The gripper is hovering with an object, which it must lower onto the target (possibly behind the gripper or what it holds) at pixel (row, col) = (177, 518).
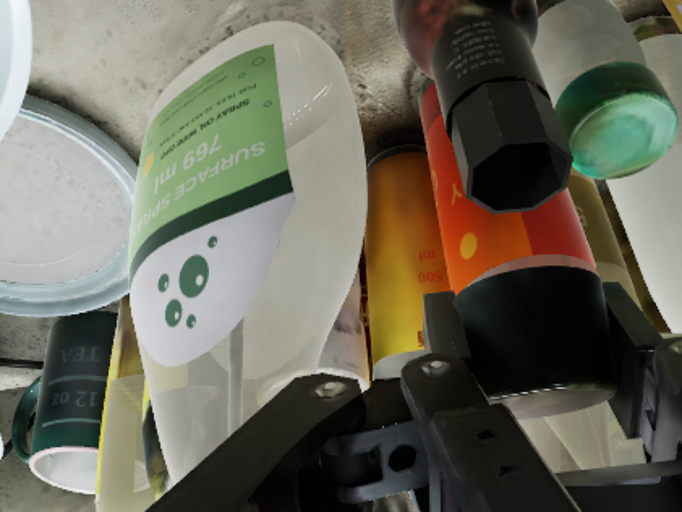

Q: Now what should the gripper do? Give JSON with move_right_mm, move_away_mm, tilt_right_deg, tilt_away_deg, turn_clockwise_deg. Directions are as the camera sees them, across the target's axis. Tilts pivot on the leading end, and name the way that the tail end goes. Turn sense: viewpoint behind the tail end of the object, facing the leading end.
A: {"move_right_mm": 5.7, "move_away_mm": -0.1, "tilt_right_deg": 6, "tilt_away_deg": -13, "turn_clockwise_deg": 0}
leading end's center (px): [527, 294]
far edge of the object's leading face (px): [535, 315]
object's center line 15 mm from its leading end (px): [536, 358]
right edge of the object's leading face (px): [602, 281]
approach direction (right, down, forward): [-0.10, -0.79, 0.60]
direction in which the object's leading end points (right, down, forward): [-0.06, -0.92, 0.39]
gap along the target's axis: 3.36 cm
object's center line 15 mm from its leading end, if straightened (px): [541, 352]
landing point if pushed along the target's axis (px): [497, 184]
